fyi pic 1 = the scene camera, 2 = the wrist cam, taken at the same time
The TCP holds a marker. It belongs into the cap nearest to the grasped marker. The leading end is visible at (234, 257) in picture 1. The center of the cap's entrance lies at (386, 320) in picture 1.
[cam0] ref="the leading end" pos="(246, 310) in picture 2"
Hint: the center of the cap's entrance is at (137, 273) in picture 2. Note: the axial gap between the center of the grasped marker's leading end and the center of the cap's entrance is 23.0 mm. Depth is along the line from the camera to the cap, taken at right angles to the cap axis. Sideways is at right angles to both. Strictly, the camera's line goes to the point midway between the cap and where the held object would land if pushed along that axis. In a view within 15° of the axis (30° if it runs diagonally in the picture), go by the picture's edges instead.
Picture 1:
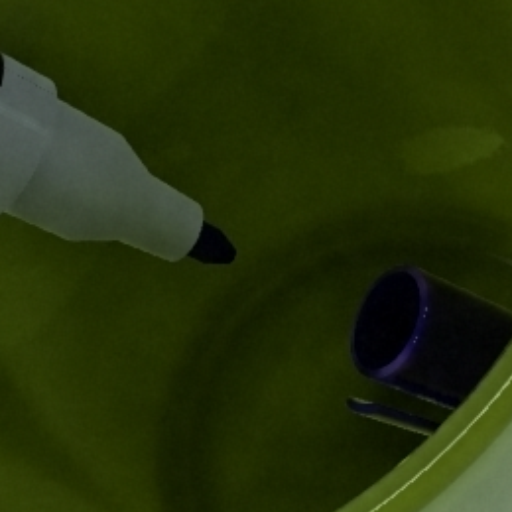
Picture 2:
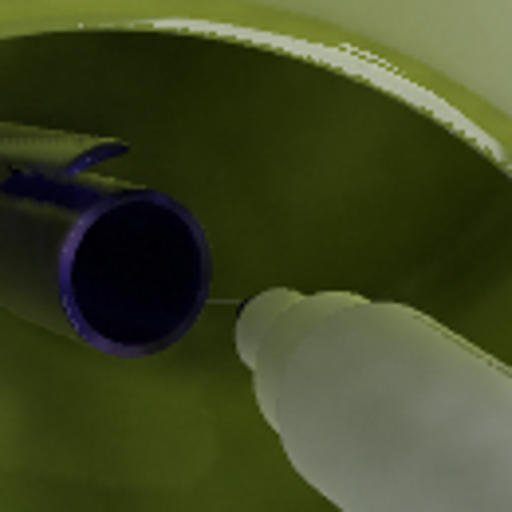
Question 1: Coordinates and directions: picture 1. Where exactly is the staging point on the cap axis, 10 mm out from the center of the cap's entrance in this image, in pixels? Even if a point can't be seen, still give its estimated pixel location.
(323, 294)
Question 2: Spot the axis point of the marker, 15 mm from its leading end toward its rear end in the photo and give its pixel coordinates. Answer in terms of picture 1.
(127, 204)
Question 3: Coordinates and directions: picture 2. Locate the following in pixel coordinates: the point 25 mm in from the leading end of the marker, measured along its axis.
(355, 389)
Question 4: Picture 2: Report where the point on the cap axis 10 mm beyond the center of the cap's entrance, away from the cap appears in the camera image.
(183, 288)
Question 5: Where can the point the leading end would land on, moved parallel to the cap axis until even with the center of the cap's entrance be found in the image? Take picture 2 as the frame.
(135, 273)
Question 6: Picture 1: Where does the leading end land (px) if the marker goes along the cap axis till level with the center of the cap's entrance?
(386, 320)
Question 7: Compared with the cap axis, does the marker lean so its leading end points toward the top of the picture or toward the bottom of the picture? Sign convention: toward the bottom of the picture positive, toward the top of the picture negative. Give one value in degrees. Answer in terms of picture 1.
3
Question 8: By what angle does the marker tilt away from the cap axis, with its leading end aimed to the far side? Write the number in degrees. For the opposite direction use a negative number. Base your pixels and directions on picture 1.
8
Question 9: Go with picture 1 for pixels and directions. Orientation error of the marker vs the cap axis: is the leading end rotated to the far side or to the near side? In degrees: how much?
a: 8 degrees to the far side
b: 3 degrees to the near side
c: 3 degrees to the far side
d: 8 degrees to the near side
a
